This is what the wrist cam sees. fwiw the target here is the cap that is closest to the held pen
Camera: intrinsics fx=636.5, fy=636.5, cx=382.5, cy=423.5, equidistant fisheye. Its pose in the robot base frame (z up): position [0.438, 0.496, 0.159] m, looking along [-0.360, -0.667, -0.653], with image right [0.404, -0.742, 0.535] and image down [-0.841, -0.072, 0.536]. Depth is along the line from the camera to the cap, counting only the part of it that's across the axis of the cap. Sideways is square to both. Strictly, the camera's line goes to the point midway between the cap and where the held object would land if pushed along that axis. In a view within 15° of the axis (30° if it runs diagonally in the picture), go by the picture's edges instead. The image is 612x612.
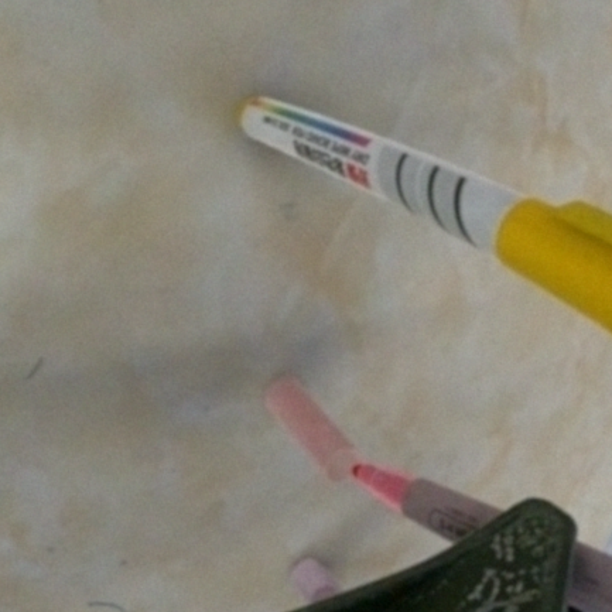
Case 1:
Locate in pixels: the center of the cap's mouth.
[343, 465]
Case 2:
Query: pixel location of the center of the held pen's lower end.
[352, 467]
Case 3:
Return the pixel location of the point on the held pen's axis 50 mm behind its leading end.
[489, 533]
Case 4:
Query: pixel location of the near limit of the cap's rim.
[335, 456]
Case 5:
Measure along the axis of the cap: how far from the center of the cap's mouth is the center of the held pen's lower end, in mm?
6.1 mm
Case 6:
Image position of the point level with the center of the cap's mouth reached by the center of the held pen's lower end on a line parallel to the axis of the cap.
[341, 455]
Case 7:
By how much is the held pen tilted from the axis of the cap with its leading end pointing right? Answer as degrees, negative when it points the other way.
-15
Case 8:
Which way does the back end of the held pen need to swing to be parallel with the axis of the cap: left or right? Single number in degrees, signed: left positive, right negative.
+15
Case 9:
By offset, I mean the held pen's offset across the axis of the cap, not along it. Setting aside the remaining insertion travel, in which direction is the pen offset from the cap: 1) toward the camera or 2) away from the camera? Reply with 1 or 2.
1
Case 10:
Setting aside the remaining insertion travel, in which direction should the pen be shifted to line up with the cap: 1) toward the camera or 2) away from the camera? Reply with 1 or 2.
2
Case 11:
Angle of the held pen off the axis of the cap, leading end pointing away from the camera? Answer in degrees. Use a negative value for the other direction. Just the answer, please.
+11
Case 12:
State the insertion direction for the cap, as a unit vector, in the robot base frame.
[0.00, 0.00, -1.00]
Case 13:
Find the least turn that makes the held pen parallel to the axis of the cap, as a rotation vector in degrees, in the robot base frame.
[0, -19, 0]
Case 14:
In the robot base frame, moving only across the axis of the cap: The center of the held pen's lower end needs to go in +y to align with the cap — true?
No
